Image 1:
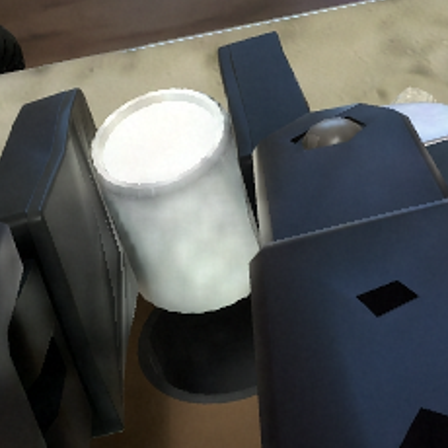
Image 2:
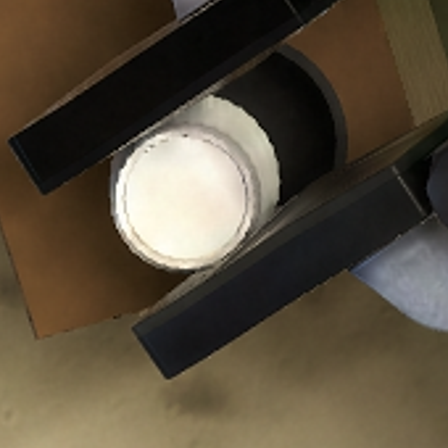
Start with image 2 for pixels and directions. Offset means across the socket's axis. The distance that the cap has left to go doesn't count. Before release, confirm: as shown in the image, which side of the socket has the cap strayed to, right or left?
Left
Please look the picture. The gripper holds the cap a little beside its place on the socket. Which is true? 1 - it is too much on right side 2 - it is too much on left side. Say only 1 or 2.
2
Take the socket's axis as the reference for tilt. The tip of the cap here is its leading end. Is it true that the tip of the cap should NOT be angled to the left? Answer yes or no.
yes
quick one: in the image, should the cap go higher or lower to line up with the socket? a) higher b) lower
a
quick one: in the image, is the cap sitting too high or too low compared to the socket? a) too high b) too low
b
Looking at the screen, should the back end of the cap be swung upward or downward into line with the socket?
downward
